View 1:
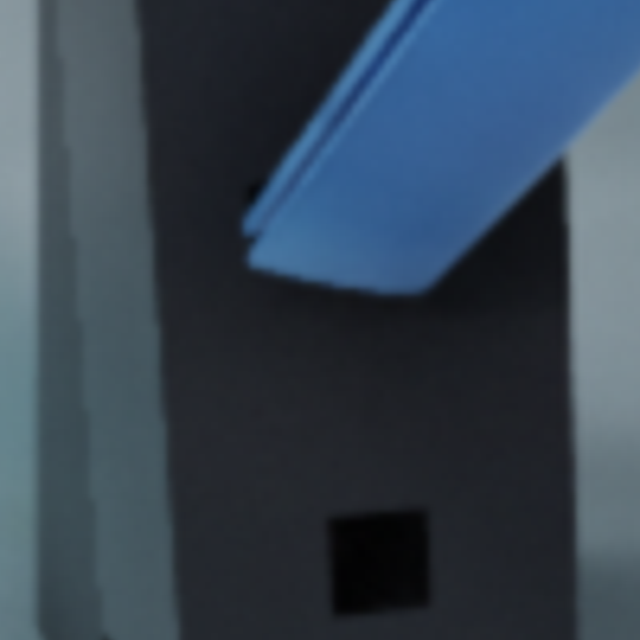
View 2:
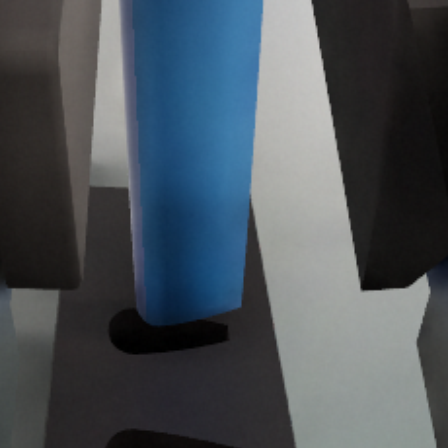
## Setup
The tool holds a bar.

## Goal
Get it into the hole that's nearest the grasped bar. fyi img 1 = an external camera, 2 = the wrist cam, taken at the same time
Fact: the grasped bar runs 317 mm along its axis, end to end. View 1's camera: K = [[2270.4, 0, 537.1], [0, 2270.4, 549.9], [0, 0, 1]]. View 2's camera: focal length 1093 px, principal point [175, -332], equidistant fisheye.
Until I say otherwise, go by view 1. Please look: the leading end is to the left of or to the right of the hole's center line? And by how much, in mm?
2.3 mm left
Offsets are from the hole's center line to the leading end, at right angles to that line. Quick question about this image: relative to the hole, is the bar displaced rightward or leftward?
It's displaced leftward.
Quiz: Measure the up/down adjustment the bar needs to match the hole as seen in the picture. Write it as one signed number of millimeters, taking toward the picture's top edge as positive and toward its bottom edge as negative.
+1.6 mm
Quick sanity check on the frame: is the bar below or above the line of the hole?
Below
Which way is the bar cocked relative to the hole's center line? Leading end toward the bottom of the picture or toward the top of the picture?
Down
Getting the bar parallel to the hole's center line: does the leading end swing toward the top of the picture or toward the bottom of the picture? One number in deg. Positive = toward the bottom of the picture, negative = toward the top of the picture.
-22
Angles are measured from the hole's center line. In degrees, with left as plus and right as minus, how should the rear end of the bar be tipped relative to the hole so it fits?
+3°
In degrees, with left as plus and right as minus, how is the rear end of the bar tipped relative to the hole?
-3°
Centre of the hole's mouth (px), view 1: [363, 209]
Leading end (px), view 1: [345, 239]
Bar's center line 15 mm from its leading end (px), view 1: [415, 153]
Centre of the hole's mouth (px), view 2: [168, 331]
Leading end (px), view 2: [188, 300]
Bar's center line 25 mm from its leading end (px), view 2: [189, 187]
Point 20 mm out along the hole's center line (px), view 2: [177, 205]
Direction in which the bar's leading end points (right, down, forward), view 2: [0.00, 0.89, 0.45]
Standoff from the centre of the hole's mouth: 4.2 mm
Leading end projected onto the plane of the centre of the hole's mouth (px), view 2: [186, 325]
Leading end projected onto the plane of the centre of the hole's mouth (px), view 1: [330, 234]
